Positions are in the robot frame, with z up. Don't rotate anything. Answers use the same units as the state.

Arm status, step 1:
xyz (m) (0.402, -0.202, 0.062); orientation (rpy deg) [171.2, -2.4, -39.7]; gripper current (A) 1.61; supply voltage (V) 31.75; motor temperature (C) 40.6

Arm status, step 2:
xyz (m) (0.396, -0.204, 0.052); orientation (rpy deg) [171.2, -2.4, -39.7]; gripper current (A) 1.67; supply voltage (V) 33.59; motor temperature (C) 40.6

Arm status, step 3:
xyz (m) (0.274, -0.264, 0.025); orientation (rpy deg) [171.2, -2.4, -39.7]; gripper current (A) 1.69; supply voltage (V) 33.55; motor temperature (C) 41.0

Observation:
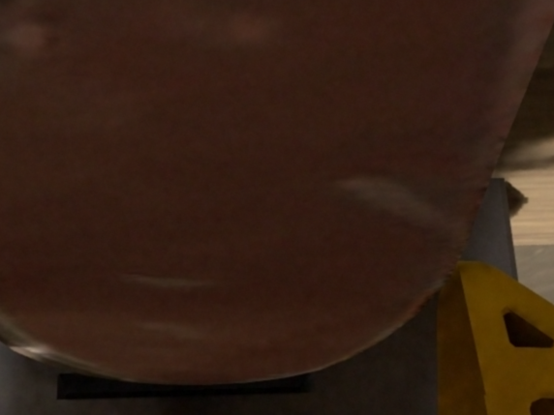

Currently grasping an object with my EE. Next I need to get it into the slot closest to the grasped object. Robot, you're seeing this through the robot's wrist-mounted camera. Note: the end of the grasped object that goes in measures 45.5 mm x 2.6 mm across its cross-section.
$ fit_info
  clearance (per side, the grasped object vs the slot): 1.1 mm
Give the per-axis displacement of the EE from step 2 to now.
(-0.122, -0.060, -0.027)
